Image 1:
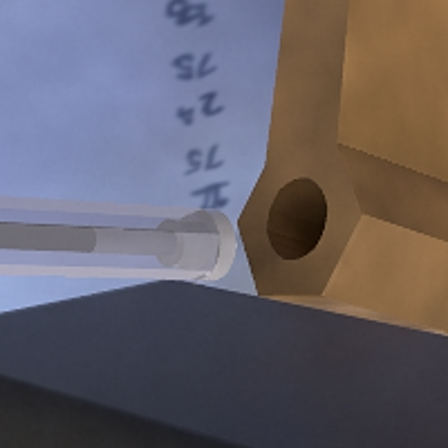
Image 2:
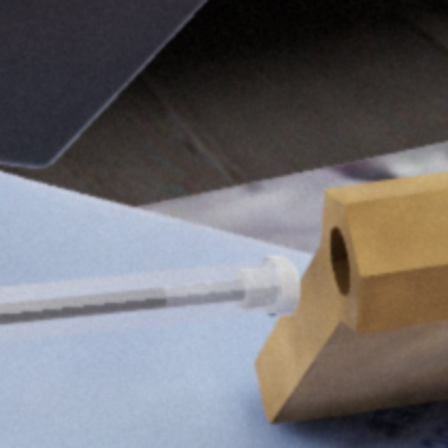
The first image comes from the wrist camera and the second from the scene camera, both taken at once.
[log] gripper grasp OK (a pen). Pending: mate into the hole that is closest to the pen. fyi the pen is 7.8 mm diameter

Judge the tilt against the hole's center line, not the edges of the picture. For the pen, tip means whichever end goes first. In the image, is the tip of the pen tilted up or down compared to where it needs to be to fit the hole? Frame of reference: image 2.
down
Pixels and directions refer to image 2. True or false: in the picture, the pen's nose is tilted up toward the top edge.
False
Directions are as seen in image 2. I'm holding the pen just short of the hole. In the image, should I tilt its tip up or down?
Up
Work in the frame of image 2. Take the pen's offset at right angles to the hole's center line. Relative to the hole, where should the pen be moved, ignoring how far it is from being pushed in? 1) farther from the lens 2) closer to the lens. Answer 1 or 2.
1
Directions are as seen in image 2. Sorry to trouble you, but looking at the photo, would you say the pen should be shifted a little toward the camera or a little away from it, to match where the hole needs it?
away
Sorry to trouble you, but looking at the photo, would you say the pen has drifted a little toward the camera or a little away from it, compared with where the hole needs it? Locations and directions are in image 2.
toward
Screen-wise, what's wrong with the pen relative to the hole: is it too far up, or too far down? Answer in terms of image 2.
It's too far down on the screen.
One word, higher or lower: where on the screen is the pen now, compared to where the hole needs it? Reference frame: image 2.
lower
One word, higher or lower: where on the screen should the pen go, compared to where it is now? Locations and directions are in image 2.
higher
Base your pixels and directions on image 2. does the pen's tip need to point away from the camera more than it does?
no
